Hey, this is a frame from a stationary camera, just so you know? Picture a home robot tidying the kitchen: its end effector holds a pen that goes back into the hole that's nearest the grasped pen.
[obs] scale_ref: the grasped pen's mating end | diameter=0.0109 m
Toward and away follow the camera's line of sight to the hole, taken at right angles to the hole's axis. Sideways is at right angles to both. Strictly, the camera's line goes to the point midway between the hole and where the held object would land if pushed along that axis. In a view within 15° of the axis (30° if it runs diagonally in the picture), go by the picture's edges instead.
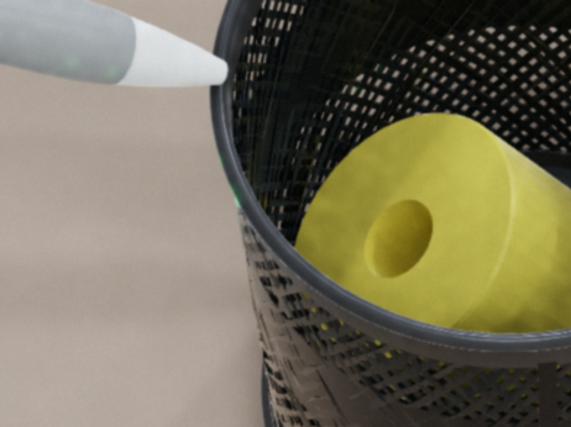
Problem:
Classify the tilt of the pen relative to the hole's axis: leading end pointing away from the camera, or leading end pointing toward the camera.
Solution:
toward
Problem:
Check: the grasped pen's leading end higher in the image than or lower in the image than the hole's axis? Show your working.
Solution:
Leading end at (222, 73), hole at (398, 238)
Gap along the axis ≈ 41.1 mm
Pushed straight in, it lands at (403, 196)
Its miss has a component of 38.1 px up in the image
Scale that way ≈ 7.0 px/mm
Offset = 38.1 / 7.0 = 5.4 mm
=> higher
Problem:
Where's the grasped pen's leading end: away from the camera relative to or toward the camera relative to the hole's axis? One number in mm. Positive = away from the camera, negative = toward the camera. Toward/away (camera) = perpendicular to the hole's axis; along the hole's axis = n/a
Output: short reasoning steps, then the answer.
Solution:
Leading end at (222, 73), hole at (398, 238)
Gap along the axis ≈ 41.1 mm
Pushed straight in, it lands at (403, 196)
Its miss has a component of 19.8 px away from the camera
Scale that way ≈ 4.84 px/mm
Offset = 19.8 / 4.84 = 4.1 mm
=> +4.1
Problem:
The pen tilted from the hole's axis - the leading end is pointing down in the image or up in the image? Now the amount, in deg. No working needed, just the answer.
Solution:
up, 19 degrees
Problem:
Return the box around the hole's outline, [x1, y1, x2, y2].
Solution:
[364, 200, 432, 277]
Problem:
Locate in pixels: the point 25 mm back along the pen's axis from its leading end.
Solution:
(57, 35)
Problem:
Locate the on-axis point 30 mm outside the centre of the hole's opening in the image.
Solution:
(267, 151)
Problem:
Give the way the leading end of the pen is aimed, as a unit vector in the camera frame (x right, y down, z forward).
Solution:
[0.87, 0.15, 0.48]
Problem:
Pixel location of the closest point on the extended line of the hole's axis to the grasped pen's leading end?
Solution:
(216, 117)
